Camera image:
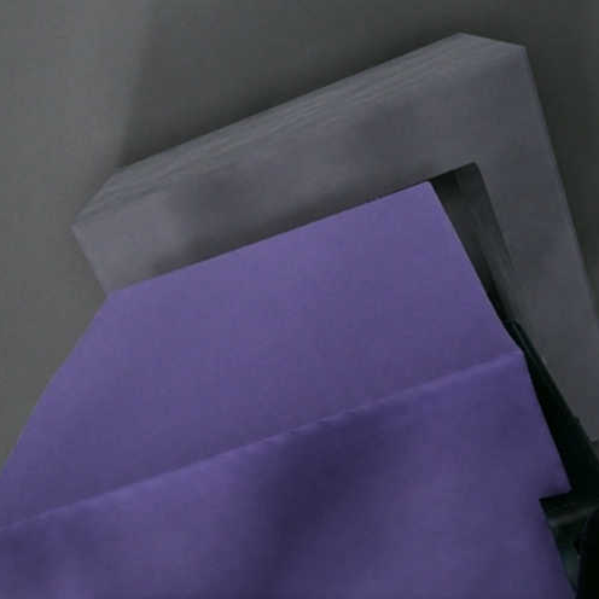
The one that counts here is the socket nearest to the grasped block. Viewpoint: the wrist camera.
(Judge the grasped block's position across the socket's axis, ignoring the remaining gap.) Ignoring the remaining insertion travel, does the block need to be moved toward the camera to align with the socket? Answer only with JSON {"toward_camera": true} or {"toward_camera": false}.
{"toward_camera": false}

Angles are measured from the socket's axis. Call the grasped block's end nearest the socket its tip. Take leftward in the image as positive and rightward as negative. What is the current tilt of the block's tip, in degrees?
-5°

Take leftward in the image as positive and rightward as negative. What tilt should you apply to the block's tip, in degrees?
5°

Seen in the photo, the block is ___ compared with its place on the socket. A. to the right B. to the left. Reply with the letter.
B

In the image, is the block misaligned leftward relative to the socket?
Yes
